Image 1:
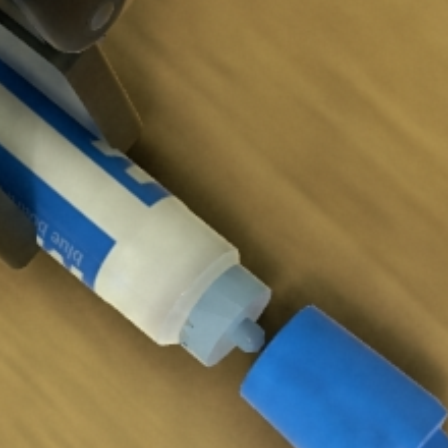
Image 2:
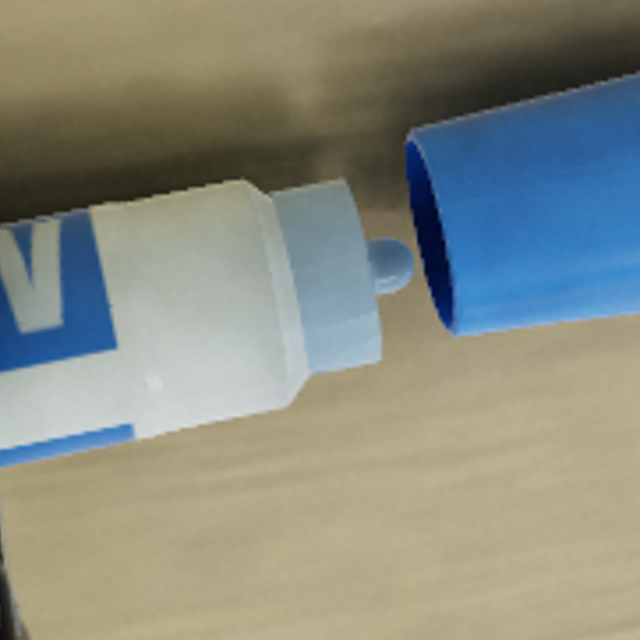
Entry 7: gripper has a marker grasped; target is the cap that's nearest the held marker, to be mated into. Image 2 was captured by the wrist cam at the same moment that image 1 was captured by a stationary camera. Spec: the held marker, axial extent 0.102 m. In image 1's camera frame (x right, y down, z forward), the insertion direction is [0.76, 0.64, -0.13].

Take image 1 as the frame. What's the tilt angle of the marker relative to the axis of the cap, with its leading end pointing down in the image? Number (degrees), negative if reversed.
0
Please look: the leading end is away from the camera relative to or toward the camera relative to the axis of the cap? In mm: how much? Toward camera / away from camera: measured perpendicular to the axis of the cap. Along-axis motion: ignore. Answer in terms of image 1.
1 mm toward
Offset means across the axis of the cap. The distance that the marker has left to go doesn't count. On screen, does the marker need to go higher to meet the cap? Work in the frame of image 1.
Yes
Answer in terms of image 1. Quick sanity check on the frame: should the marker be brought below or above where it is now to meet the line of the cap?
Above
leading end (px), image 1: (261, 347)
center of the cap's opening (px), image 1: (275, 349)
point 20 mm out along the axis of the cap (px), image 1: (166, 258)
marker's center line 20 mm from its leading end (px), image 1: (152, 255)
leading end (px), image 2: (414, 259)
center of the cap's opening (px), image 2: (430, 234)
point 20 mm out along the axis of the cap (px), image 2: (163, 289)
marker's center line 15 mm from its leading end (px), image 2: (213, 299)
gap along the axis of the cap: 2 mm
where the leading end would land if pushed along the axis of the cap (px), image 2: (434, 254)
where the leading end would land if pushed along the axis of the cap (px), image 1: (270, 354)
